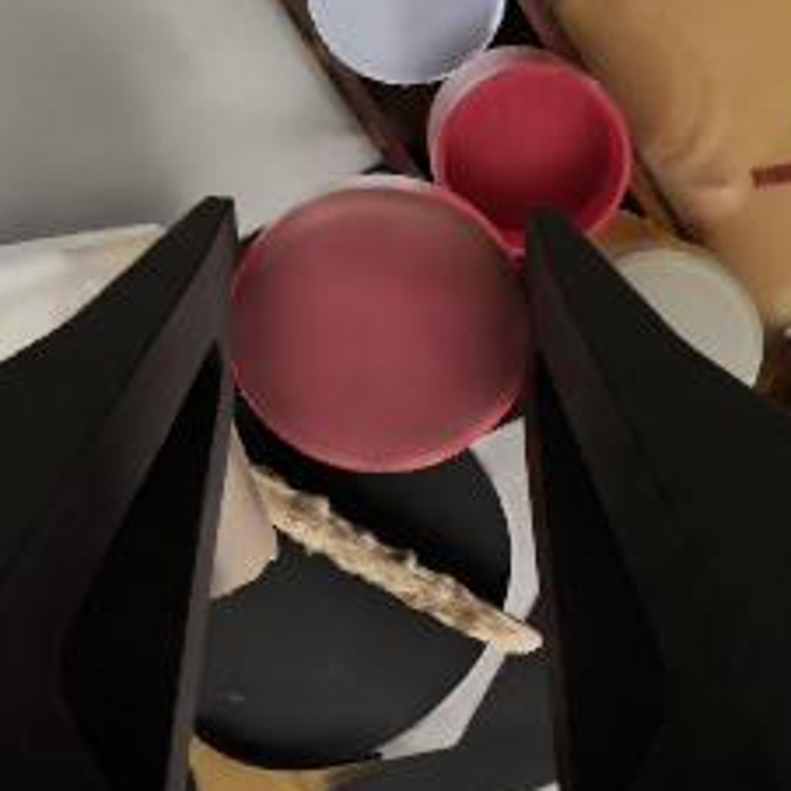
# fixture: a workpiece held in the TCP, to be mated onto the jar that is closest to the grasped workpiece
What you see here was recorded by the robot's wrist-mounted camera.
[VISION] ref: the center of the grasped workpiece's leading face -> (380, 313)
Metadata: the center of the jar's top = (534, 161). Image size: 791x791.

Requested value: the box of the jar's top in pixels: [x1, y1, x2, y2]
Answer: [435, 65, 630, 256]
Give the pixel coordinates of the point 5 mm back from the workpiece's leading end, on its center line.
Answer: (379, 325)
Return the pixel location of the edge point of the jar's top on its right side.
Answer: (632, 159)
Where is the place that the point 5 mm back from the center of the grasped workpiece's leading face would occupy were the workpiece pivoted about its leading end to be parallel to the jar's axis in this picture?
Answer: (379, 327)
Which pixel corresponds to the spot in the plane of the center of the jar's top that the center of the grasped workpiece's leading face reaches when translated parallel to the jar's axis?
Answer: (384, 255)
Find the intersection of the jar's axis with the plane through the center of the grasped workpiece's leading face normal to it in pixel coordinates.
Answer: (561, 201)
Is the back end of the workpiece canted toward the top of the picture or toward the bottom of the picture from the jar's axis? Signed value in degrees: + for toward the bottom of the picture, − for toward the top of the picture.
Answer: -2.4
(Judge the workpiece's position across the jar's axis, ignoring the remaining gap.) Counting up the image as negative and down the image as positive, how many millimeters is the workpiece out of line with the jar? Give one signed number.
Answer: +12.1 mm
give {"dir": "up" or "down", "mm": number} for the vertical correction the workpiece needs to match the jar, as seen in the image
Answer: {"dir": "up", "mm": 12.1}
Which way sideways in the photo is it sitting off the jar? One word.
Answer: left
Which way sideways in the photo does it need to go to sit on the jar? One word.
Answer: right
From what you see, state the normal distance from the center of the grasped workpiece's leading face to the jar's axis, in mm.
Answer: 22.5
